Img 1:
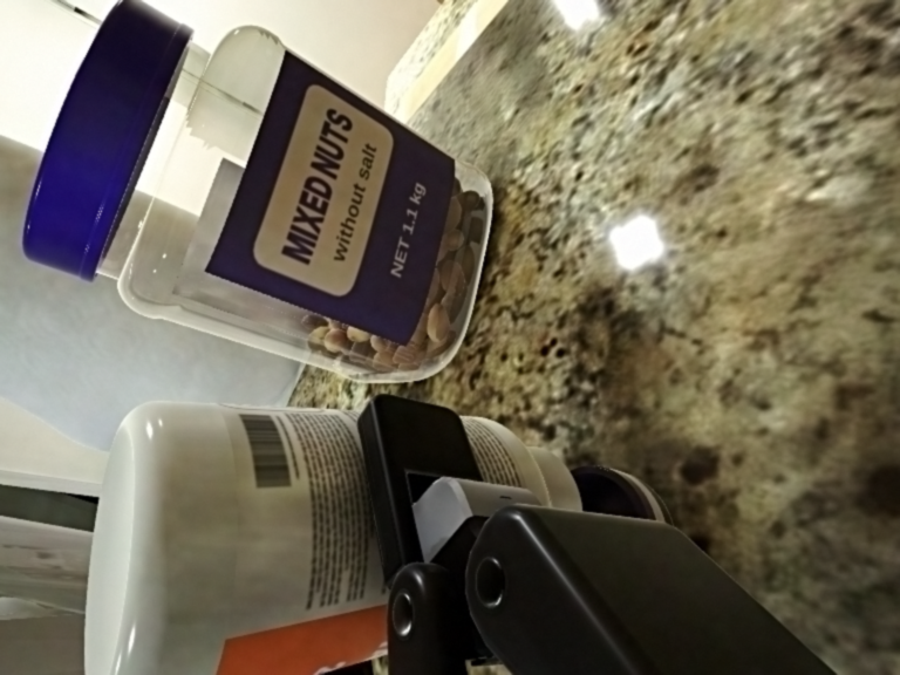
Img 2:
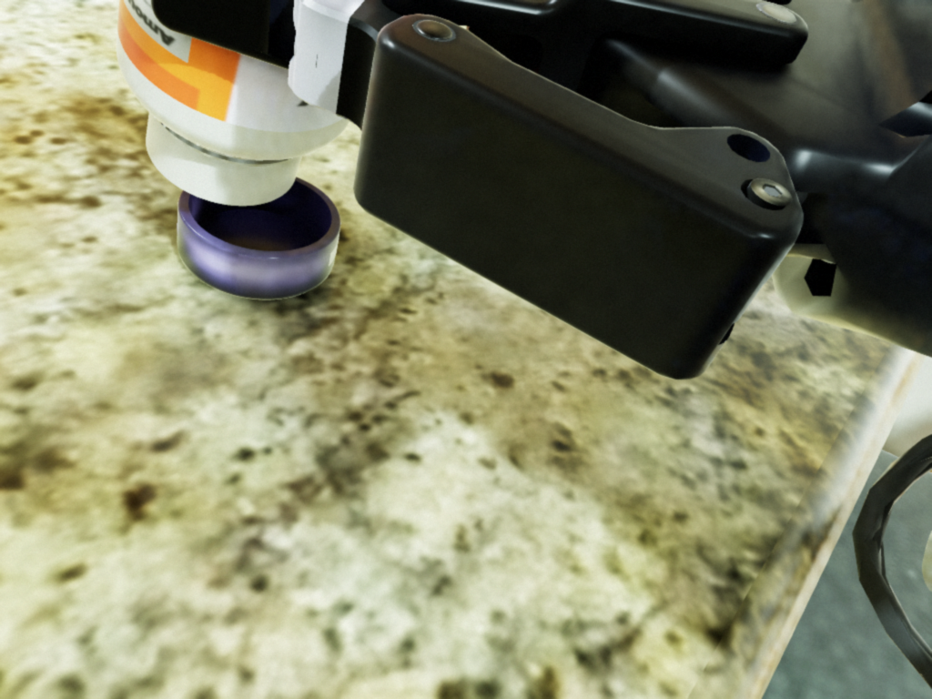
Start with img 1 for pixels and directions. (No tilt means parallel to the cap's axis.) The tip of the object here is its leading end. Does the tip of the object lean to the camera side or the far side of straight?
It leans to the far side, by 2°.
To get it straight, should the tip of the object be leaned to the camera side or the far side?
Lean it 2° to the camera side.
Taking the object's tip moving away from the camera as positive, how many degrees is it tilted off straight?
2°
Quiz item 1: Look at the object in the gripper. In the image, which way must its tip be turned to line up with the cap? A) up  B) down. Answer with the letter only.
B
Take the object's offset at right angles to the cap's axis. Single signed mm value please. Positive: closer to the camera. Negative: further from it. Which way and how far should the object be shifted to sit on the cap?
9
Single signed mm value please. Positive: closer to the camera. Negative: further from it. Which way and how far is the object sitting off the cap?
-9
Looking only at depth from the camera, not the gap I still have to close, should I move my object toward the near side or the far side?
Toward the near side.
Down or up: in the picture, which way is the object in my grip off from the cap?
up
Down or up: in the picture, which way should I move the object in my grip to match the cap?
down
